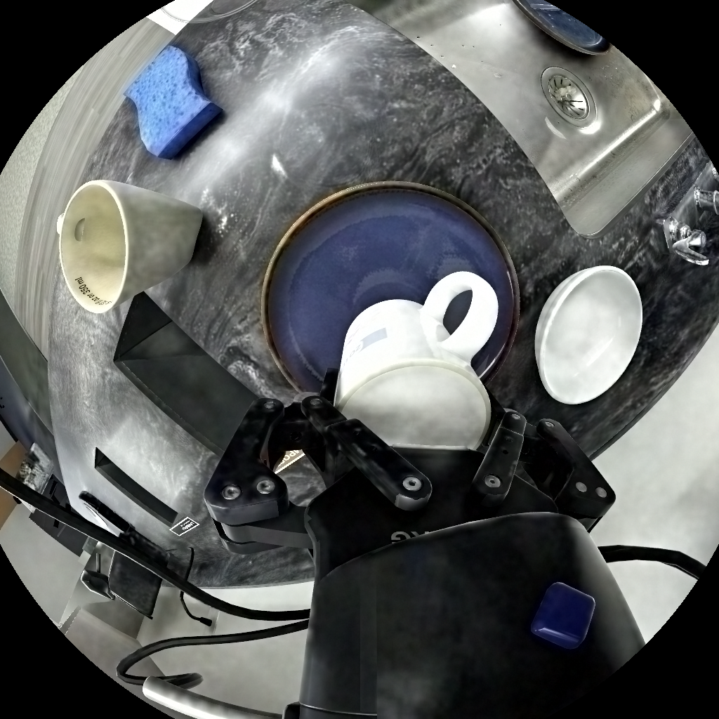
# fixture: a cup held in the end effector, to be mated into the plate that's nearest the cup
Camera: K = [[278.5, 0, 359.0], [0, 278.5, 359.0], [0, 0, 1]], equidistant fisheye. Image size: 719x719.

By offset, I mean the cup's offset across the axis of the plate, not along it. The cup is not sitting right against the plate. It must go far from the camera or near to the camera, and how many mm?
Near to the camera, by 16 mm.
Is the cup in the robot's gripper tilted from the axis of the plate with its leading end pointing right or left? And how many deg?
Left, 1.1°
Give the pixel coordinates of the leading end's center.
(396, 349)
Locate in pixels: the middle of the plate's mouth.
(394, 323)
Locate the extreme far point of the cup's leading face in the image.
(404, 391)
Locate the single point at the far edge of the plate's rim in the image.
(412, 423)
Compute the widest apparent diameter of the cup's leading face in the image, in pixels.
103 px
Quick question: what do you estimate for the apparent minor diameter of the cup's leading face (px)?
93 px
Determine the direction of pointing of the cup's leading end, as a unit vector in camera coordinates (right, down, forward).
[0.02, -0.46, 0.89]
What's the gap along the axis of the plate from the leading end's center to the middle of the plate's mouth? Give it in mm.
14 mm
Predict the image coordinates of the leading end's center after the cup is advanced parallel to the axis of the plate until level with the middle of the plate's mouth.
(395, 342)
